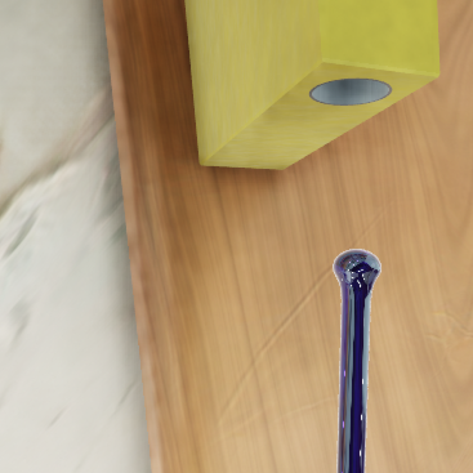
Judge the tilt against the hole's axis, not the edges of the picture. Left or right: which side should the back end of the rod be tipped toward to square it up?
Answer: Right
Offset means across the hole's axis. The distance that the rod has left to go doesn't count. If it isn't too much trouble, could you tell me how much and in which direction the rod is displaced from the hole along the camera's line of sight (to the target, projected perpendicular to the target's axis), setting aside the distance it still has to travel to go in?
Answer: 8.5 mm away from the camera
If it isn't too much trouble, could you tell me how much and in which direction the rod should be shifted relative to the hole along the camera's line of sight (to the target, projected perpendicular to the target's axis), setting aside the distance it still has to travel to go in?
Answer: 8.5 mm toward the camera
